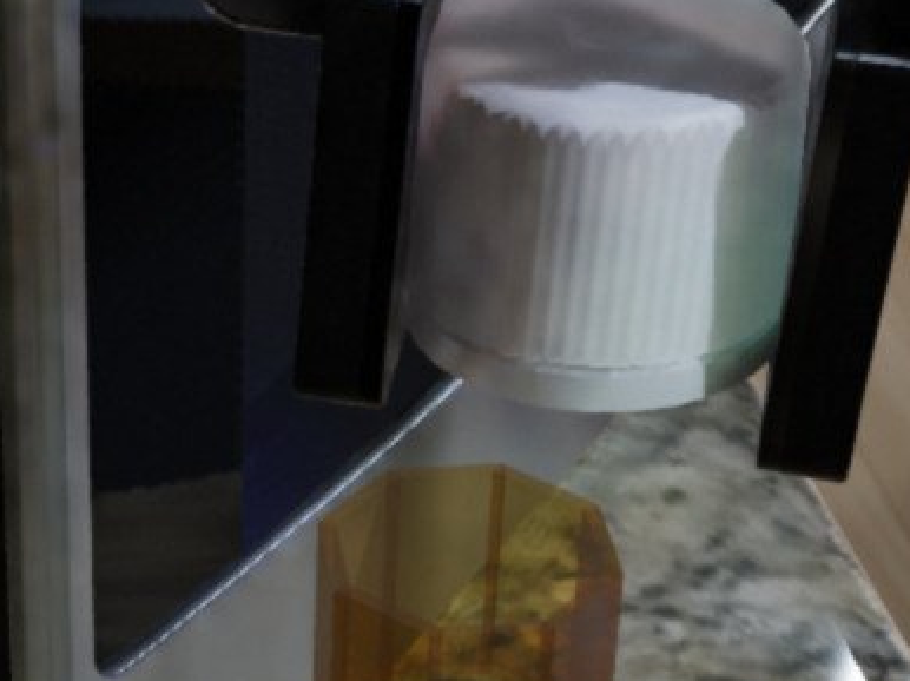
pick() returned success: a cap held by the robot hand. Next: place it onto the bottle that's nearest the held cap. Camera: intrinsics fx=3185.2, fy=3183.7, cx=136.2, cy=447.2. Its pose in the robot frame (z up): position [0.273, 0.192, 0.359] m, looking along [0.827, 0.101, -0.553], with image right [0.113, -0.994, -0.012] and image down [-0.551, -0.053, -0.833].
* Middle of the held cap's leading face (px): (592, 312)
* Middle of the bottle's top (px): (468, 545)
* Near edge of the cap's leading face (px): (588, 413)
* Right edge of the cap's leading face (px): (788, 321)
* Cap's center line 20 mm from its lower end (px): (606, 86)
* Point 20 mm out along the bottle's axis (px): (480, 341)
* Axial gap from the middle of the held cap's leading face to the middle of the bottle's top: 21.4 mm
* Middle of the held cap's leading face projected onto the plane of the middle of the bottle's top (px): (575, 531)
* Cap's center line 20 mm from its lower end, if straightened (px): (610, 88)

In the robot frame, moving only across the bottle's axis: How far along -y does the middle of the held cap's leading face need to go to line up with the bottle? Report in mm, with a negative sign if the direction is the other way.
-8.8

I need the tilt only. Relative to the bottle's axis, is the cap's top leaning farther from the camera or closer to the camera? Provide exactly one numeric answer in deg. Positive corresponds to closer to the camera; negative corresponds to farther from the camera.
-1

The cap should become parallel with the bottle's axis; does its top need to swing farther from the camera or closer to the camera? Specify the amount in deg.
Closer, 1°

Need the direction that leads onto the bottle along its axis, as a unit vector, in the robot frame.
[0.00, 0.00, -1.00]

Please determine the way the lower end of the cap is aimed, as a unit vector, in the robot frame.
[-0.02, -0.02, -1.00]

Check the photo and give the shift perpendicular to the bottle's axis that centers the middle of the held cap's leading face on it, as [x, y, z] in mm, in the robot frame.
[-3.0, 8.8, 0.0]

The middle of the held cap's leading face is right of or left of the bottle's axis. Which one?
Right

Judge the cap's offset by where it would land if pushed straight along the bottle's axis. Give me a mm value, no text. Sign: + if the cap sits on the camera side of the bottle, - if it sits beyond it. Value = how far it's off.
-3.2

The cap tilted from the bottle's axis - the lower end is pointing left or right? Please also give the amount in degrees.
Right, 1°
